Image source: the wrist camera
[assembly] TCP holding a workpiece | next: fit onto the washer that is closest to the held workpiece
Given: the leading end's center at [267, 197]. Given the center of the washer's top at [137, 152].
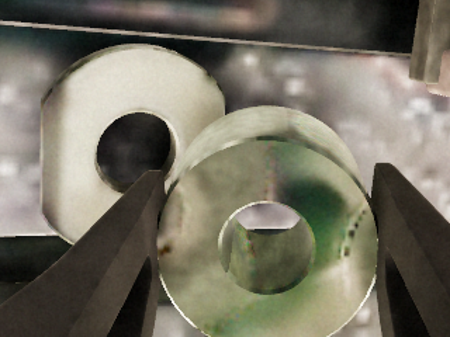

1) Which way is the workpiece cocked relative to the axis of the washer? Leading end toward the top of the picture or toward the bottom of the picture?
up
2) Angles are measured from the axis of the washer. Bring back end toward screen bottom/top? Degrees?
Toward screen top, 4°
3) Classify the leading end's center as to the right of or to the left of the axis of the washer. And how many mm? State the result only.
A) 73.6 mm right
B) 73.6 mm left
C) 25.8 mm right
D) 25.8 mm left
C
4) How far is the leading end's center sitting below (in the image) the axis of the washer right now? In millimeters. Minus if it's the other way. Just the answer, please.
8.7
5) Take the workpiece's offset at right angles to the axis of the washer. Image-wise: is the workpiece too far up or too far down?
Too far down
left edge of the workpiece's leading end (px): [173, 193]
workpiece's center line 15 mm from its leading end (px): [266, 232]
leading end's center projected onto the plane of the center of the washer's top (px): [250, 179]
